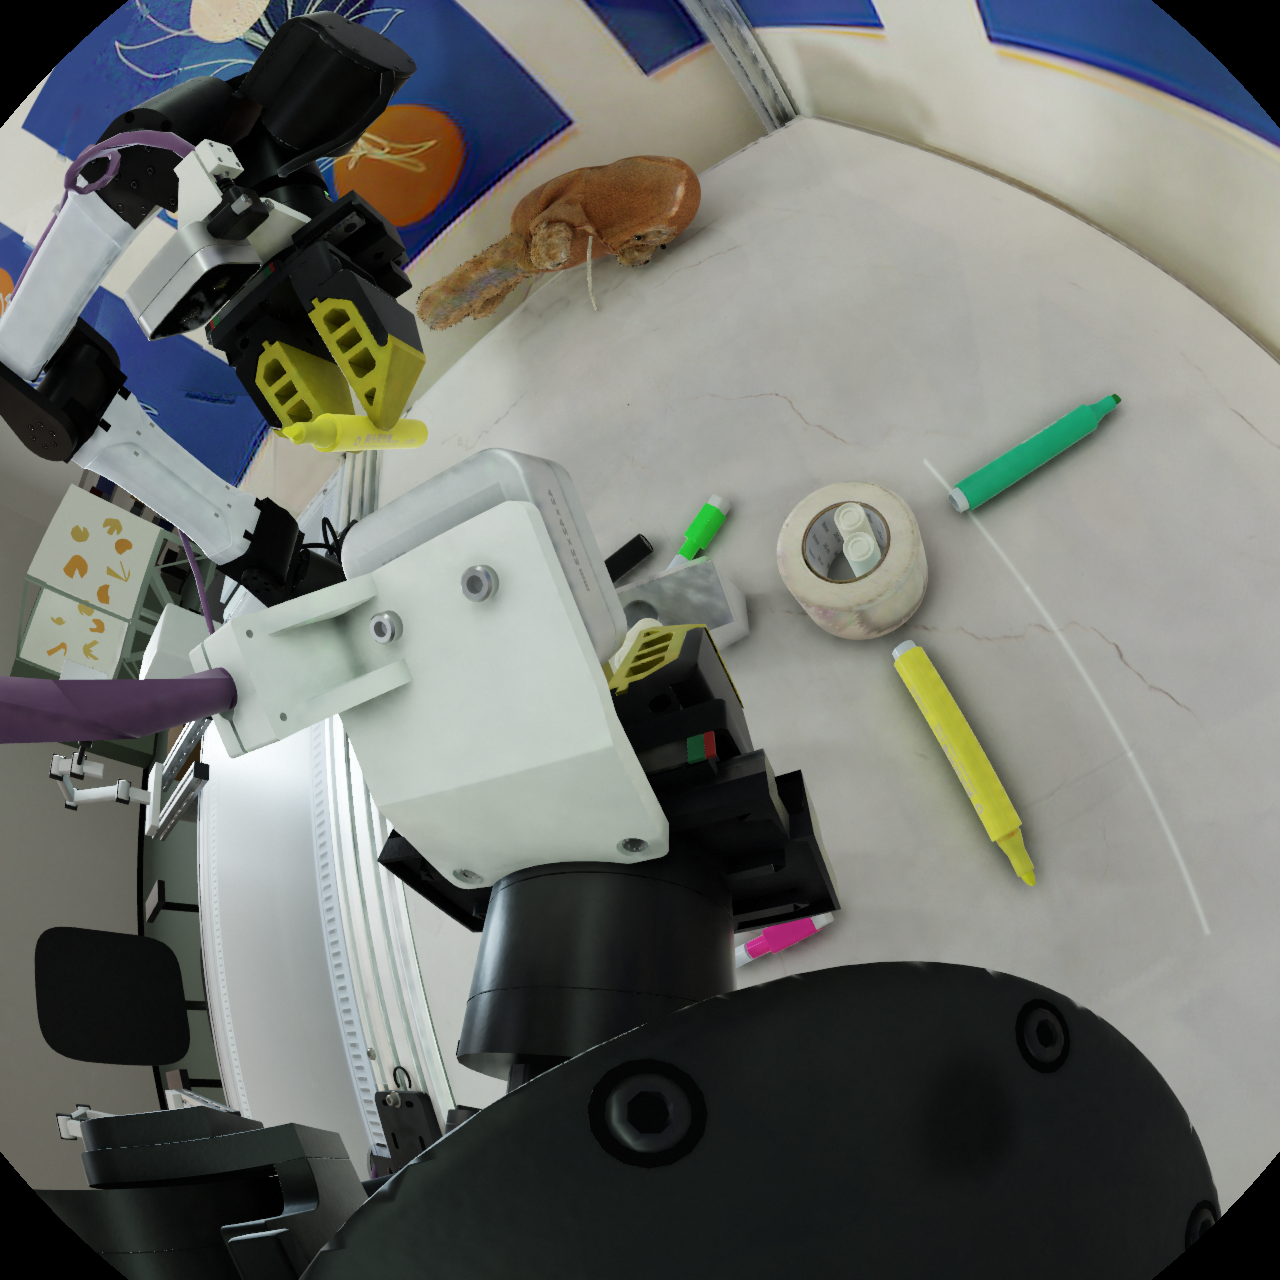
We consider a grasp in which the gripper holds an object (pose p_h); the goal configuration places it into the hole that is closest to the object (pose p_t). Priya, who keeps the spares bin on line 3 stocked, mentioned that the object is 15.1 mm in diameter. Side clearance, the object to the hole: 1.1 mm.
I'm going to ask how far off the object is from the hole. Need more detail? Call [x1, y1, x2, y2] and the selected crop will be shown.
[580, 560, 680, 660]
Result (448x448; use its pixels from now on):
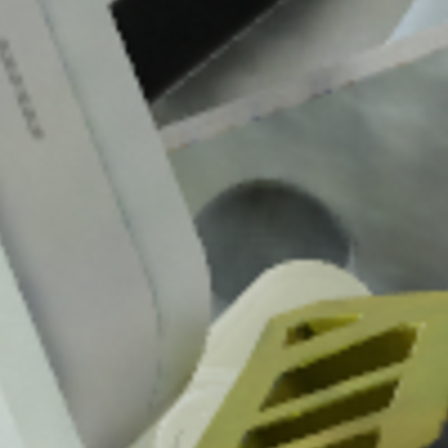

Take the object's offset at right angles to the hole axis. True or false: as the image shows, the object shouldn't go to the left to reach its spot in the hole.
False

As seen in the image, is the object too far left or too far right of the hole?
Too far right

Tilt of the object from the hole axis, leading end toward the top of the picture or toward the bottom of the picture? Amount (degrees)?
Hard to tell from this view: somewhere between 30.0° up and 15.0° down. A closer look or another angle would help.

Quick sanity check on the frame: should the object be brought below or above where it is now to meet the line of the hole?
Above

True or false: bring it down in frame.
False

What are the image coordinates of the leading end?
x=310, y=339

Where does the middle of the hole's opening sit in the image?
x=266, y=269

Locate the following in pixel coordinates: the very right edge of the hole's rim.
x=357, y=269

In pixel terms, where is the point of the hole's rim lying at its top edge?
x=266, y=178

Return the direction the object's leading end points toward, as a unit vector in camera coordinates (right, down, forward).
[0.20, -0.23, 0.95]

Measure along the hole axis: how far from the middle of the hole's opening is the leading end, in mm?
Can't tell exactly when looking along the axis: roughly 4 to 29 mm. A side view would settle it.

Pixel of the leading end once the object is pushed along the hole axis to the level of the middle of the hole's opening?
x=310, y=325
